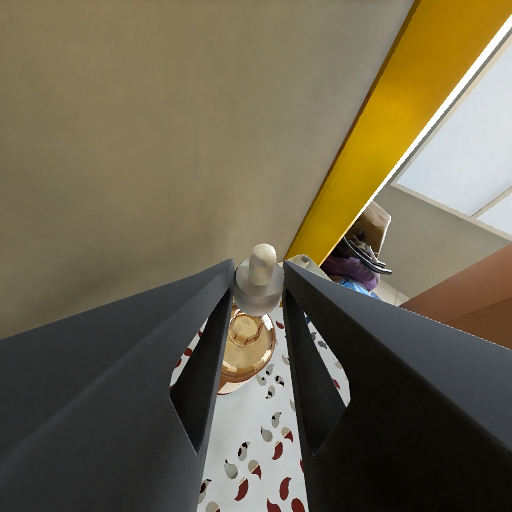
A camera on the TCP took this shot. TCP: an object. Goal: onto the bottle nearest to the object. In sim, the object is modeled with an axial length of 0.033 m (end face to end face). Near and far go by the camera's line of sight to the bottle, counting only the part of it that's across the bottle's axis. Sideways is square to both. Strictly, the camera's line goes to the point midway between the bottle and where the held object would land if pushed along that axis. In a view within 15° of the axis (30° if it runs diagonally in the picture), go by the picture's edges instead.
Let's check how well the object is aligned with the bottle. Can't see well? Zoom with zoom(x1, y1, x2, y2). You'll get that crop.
zoom(200, 220, 340, 360)
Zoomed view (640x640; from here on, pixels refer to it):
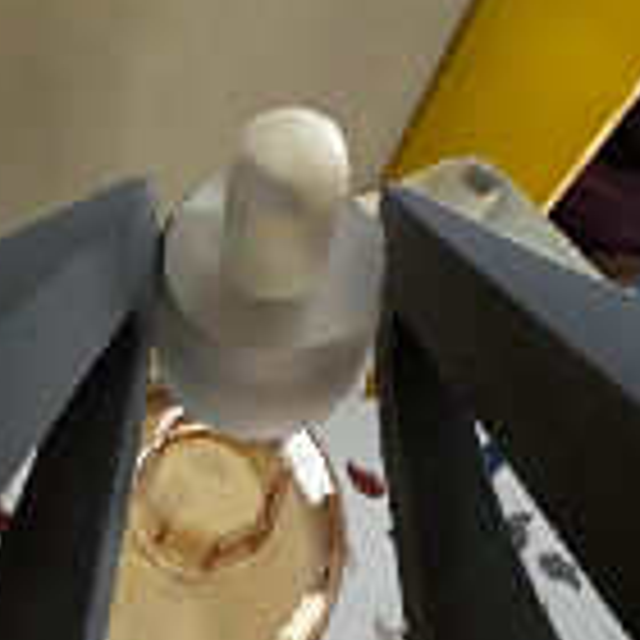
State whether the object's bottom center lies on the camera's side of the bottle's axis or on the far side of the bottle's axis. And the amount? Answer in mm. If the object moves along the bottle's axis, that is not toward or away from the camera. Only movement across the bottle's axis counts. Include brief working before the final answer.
Bottom at (260, 334), bottle at (220, 464)
Gap along the axis ≈ 22.4 mm
Pushed straight on, it lands at (224, 417)
Its miss has a component of 44.5 px away from the camera
Scale that way ≈ 7.23 px/mm
Offset = 44.5 / 7.23 = 6.2 mm
Answer: 6.2 mm to the far side
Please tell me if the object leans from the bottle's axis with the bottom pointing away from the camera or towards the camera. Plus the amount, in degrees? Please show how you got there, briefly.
Bottom at (260, 334)
30 mm back along its center line: (266, 169)
If it were straight, that would be at (333, 162)
The difference has a component of 28.6 px towards the camera
At about 8.26 px/mm, that's 28.6 / 8.26 = 3.5 mm
Its upper end leans asin(3.5 / 30) = 7° that way, so its bottom points away from the camera
Answer: 7 deg away
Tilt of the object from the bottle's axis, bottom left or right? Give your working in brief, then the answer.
Bottom at (260, 334)
30 mm back along its center line: (266, 169)
If it were straight, that would be at (333, 162)
The difference has a component of 57.0 px left
At about 11.58 px/mm, that's 57.0 / 11.58 = 4.9 mm
Its upper end leans asin(4.9 / 30) = 9° that way, so its bottom points right
Answer: right
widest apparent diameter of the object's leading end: 213 px
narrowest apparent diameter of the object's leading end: 193 px
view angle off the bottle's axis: 23 deg
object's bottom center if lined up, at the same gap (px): (256, 386)
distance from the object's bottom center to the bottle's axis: 6.5 mm
